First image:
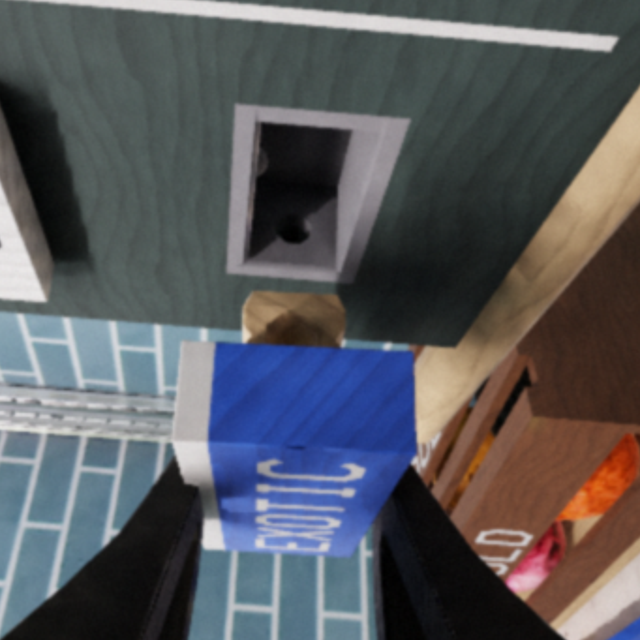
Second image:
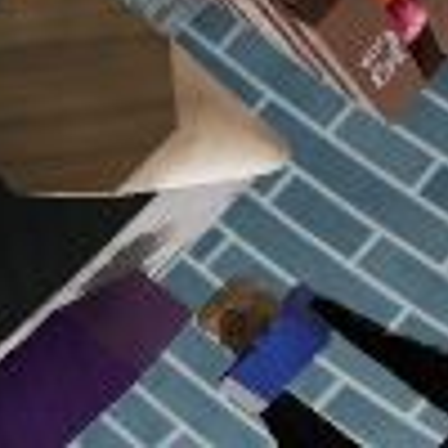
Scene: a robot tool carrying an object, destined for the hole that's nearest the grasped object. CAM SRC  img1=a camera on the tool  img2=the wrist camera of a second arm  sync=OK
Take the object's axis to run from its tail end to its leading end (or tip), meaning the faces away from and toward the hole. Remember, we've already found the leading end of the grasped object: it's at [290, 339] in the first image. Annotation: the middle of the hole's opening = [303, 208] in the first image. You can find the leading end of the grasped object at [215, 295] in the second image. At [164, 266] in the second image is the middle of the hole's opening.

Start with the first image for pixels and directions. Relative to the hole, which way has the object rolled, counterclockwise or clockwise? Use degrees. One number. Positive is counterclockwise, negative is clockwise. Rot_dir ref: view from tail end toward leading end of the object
3

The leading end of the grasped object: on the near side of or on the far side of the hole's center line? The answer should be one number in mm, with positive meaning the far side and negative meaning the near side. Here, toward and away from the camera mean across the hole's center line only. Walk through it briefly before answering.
The first image: leading end at [290, 339], hole at [303, 208]
The second image: leading end at [215, 295], hole at [164, 266]
Let g be the gap along the axis, d the offset away from the first image's camera, and s the offset to the right in the first image
s ≈ -1.6 mm
In the first image it looks 25.8 mm out along the axis: 0.8 g + 0.6 d = 25.8
In the second image it looks 19.4 mm out along the axis: 1.0 g + 0.03 d - 0.01 s = 19.4
Solving: g = 18.8 mm, d = 17.9 mm
Final answer: 17.9

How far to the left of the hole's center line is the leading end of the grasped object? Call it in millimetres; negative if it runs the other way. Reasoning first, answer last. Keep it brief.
Leading end at [290, 339], hole at [303, 208]
Gap along the axis ≈ 18.8 mm
Pushed straight in, it lands at [293, 260]
Its miss has a component of 8.0 px left
Scale that way ≈ 4.99 px/mm
Offset = 8.0 / 4.99 = 1.6 mm
Final answer: 1.6
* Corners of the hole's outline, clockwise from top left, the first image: [257, 123], [380, 133], [338, 271], [244, 264]
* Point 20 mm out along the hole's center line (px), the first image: [300, 300]
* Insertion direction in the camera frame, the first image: [0.06, -0.92, 0.38]
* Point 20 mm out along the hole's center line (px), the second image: [213, 303]
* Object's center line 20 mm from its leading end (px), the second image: [262, 328]
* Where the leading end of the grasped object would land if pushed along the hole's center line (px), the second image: [171, 261]
